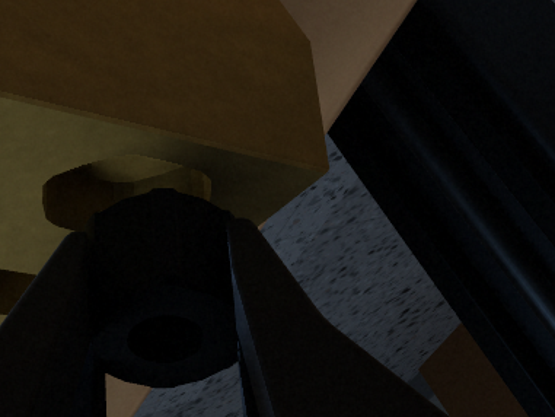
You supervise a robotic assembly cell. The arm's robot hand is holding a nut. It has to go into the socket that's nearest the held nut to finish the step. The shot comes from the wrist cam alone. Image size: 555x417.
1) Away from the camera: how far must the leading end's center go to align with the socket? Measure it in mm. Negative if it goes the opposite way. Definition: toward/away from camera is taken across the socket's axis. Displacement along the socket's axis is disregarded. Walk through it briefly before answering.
Leading end at (161, 240), socket at (126, 199)
Gap along the axis ≈ 8.0 mm
Pushed straight in, it lands at (158, 186)
Its miss has a component of 11.7 px toward the camera
Scale that way ≈ 3.47 px/mm
Offset = 11.7 / 3.47 = 3.4 mm
Final answer: 3.4
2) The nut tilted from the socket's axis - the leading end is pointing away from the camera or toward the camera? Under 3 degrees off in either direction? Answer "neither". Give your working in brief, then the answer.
If it were straight, the nut would be seen about 64° from end-on
It's seen about 49° from end-on
Its rear end leans 64 - 49 = 15° toward the camera, so its leading end points away from the camera
Final answer: away
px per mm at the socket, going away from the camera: 3.4
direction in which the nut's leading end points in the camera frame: [-0.05, -0.65, 0.76]
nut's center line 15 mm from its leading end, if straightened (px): (167, 350)
